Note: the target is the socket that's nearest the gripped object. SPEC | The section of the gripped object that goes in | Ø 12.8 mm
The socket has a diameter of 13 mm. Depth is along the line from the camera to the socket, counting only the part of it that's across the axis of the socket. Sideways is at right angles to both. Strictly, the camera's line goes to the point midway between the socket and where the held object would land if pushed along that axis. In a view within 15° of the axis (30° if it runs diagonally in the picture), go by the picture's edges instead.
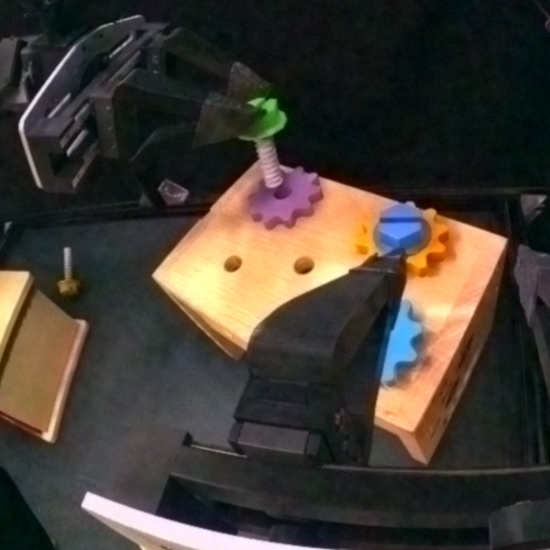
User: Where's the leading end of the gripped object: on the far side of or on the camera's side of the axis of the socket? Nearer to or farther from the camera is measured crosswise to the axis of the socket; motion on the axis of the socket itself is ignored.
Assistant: far side

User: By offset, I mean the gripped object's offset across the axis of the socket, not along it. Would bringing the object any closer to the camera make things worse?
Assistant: No

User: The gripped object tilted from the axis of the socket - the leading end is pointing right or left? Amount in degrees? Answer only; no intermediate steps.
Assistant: 6.1 degrees left

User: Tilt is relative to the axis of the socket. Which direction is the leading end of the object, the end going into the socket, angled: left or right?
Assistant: left

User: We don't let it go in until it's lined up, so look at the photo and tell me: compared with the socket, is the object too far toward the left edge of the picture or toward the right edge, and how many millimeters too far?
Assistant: Toward the left edge, 3.8 mm

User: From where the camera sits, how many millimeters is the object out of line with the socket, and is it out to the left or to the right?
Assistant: 3.8 mm, to the left

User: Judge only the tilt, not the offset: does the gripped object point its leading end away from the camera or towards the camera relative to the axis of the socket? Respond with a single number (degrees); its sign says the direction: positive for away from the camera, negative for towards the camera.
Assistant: -1.4

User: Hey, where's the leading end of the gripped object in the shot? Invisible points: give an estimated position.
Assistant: [273, 184]

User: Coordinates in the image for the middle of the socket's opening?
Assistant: [282, 192]

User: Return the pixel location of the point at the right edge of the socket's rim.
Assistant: [291, 188]

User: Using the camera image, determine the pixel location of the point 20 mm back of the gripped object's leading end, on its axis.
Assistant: [267, 160]

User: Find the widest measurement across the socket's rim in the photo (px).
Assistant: 19

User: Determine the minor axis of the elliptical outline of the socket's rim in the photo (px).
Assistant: 12

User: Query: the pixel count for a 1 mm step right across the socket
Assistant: 1.5

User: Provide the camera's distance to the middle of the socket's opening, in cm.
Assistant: 27.9 cm

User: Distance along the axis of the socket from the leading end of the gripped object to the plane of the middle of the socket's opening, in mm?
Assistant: 5.2 mm

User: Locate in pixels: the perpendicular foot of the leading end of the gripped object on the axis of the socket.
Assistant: [280, 186]

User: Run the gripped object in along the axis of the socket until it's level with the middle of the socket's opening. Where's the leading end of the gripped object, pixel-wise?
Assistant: [276, 190]
